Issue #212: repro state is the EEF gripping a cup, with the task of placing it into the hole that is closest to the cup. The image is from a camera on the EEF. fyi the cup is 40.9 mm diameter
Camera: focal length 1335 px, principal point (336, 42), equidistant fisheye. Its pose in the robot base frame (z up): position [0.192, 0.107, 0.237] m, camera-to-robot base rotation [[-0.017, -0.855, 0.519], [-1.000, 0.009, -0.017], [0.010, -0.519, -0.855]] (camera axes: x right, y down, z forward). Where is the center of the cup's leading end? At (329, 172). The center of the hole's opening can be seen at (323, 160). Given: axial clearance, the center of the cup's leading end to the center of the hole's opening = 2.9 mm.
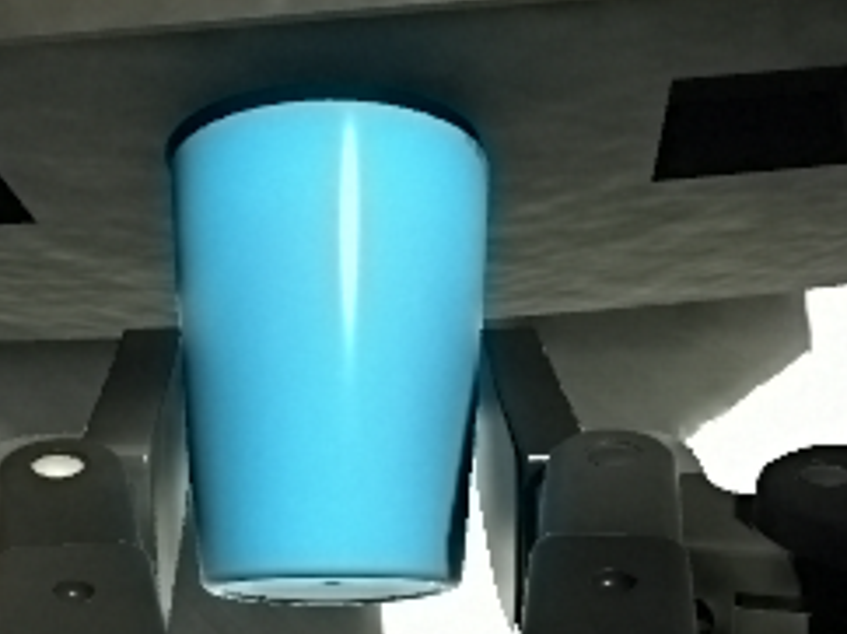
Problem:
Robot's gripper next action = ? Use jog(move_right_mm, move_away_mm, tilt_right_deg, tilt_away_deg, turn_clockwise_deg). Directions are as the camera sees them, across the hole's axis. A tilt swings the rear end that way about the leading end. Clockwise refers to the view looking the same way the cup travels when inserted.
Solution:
jog(-0.7, 2.3, 1, -1, 0)
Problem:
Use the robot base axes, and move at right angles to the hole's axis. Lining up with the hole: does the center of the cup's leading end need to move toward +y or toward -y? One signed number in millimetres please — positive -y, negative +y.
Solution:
-0.7
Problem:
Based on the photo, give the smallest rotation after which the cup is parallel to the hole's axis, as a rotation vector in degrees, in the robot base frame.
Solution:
[0, 1, 1]
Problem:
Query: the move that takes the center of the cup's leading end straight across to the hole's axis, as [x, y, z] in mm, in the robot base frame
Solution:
[0.0, 0.7, -2.3]
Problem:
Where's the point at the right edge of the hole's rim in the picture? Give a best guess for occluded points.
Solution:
(481, 157)
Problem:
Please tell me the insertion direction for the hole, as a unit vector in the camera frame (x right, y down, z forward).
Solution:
[-0.02, -0.85, 0.52]
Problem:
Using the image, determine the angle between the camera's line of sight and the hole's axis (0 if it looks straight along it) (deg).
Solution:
63.8
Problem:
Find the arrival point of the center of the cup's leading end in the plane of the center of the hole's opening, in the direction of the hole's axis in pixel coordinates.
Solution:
(329, 152)
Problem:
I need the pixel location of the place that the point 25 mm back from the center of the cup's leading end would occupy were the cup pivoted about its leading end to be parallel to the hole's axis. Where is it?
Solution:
(332, 357)
